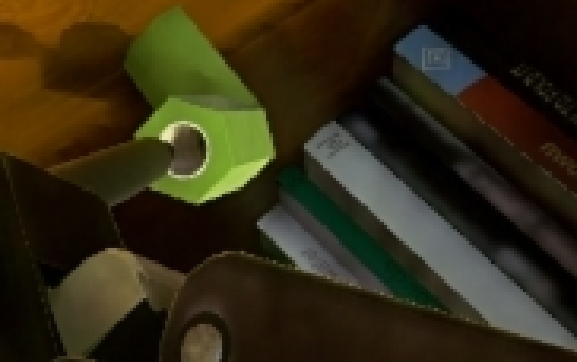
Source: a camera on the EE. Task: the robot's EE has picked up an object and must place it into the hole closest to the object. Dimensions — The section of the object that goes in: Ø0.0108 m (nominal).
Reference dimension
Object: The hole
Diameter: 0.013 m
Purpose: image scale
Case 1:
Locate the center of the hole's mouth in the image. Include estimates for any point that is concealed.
(183, 150)
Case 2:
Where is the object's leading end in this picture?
(164, 152)
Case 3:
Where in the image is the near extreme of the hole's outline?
(207, 145)
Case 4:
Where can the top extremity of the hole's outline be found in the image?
(178, 124)
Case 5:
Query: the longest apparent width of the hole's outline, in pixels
52
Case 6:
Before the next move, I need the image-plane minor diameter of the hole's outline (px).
48
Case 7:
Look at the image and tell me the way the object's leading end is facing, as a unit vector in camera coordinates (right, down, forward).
[0.21, -0.13, 0.97]
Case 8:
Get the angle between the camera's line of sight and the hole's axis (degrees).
22
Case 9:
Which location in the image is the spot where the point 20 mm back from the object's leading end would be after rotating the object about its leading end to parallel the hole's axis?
(128, 158)
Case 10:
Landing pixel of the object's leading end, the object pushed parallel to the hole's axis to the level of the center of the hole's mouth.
(176, 150)
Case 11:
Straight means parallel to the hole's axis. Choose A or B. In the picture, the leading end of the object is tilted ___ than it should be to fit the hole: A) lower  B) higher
B
